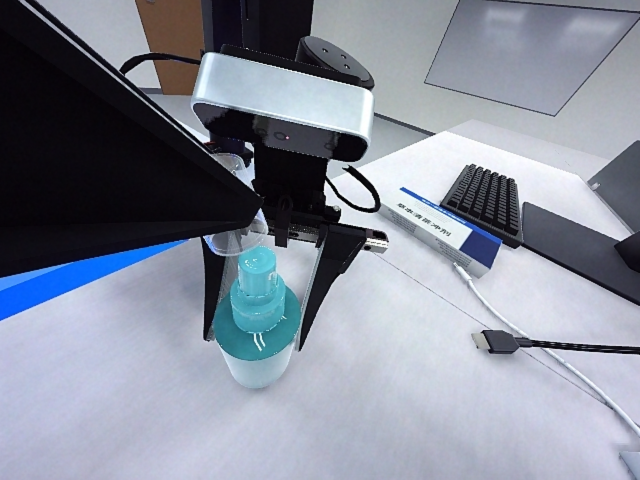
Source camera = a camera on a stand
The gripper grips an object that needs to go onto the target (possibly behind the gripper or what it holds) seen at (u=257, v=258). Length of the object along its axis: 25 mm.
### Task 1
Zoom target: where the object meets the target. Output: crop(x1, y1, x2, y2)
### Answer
crop(190, 200, 300, 310)
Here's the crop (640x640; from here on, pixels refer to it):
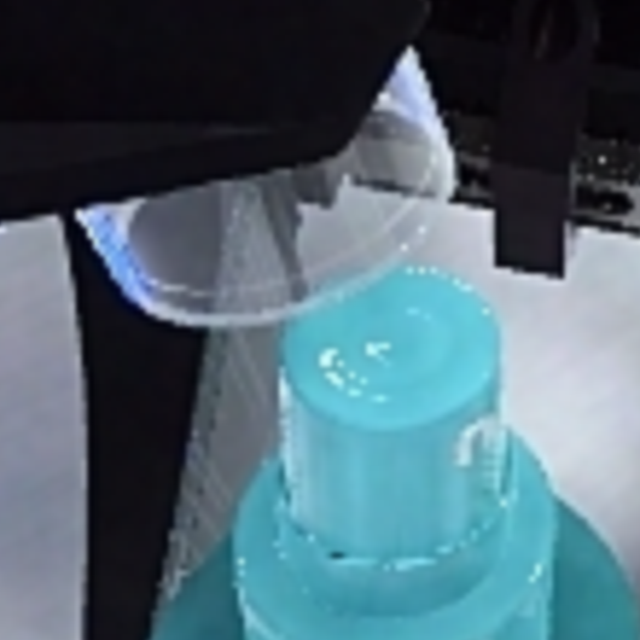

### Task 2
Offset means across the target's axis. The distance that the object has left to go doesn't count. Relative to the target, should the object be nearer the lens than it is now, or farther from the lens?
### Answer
Nearer

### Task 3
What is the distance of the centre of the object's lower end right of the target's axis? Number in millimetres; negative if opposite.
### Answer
-5.5

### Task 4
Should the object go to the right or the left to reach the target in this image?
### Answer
The right

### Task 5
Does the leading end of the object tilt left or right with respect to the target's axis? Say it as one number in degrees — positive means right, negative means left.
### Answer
14
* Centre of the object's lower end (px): (288, 202)
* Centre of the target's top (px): (393, 337)
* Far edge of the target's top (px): (383, 260)
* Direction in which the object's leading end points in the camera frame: [0.08, 0.72, 0.69]
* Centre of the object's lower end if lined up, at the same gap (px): (387, 227)
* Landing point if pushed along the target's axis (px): (303, 315)
